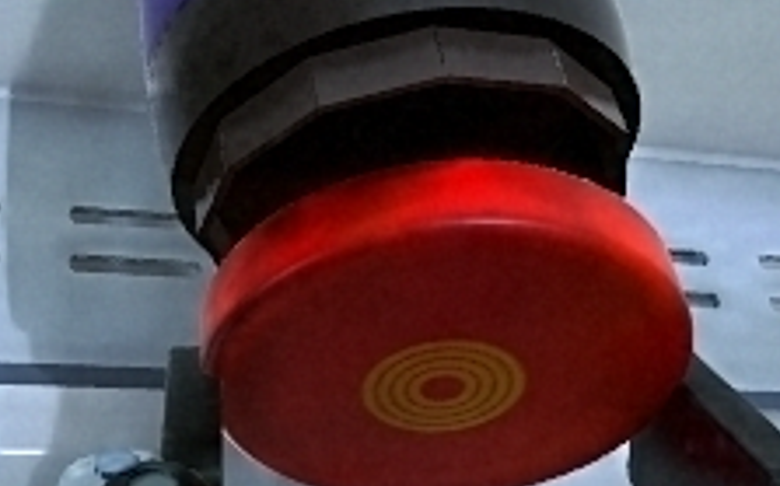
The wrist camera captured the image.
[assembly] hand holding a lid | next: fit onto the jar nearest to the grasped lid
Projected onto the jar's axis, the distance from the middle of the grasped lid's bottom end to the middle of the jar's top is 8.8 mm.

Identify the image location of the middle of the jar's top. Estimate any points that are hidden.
(411, 216)
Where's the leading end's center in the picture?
(429, 321)
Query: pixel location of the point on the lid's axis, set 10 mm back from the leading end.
(441, 382)
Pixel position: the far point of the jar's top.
(433, 312)
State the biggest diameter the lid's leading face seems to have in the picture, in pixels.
474 px
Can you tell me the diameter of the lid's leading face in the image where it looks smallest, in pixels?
283 px
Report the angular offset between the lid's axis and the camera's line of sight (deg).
53 degrees
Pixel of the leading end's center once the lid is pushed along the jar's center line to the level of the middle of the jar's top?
(417, 267)
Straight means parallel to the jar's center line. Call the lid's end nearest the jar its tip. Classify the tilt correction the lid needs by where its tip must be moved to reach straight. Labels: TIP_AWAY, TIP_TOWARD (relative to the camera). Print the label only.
TIP_TOWARD
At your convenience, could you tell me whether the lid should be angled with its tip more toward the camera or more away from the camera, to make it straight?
Toward
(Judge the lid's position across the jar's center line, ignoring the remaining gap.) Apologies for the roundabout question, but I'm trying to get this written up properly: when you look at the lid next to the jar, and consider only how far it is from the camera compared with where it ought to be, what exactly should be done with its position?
Move it closer to the camera
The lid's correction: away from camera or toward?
Toward the camera.
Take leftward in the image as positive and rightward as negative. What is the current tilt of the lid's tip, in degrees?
-2°
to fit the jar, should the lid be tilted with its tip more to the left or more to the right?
left
